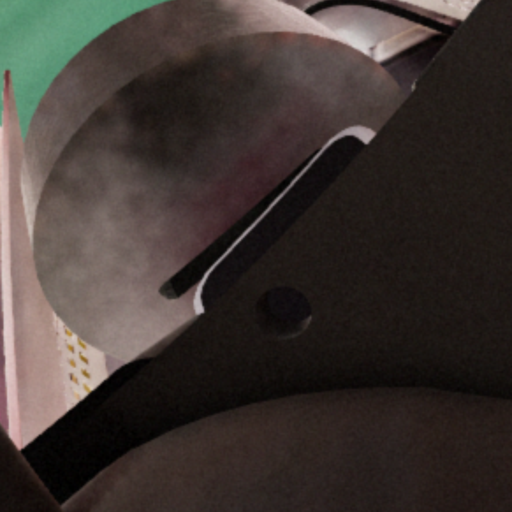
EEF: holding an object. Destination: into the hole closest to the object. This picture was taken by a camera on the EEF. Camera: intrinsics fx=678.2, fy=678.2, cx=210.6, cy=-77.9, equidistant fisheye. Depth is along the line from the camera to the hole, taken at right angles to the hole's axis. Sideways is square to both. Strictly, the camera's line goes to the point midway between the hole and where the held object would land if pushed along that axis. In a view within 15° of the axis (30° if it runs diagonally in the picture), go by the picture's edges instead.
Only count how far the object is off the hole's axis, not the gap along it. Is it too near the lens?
Yes

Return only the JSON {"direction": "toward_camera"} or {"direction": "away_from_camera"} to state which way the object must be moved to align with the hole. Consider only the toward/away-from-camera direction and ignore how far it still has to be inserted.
{"direction": "away_from_camera"}

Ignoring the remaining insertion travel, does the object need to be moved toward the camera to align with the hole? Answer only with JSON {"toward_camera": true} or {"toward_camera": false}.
{"toward_camera": false}

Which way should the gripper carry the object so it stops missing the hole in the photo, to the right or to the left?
It should carry it to the left.

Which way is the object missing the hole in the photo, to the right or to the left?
It's missing it to the right.

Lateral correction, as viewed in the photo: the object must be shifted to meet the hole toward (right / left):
Left

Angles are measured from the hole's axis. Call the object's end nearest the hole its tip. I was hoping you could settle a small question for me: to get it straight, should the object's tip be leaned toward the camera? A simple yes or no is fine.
Yes

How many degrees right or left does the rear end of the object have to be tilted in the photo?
2° right.

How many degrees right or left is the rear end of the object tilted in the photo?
2° left.

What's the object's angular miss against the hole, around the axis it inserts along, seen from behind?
6 degrees counterclockwise

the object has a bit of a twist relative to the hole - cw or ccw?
ccw
